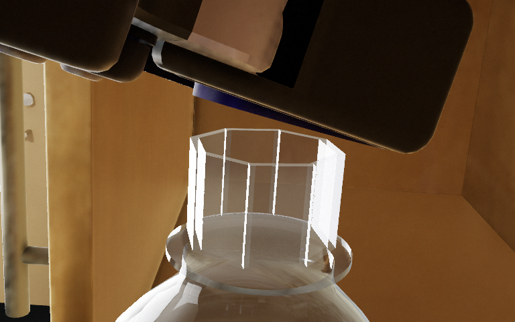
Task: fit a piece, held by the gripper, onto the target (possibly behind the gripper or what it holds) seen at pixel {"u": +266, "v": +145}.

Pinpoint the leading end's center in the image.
(287, 121)
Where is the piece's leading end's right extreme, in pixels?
(383, 148)
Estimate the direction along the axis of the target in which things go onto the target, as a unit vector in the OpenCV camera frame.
[-0.06, 0.96, 0.27]
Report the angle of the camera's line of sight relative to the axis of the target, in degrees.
76
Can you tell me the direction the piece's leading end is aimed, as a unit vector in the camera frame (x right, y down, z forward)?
[-0.27, 0.96, 0.09]
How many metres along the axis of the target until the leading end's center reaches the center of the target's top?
0.005 m
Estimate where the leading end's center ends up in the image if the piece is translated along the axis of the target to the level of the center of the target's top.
(285, 152)
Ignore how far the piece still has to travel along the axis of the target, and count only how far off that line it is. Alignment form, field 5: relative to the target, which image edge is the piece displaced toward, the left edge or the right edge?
Right edge
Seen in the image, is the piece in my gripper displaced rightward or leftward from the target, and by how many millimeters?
Rightward, 3 mm
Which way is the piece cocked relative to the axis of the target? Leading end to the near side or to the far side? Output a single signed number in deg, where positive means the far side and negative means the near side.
-11
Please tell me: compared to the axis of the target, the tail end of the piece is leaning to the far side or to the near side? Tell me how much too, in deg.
11 degrees to the far side
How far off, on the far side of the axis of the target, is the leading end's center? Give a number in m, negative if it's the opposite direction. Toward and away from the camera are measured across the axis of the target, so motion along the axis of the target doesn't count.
-0.004
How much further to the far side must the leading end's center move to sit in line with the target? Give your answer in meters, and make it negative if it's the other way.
0.004
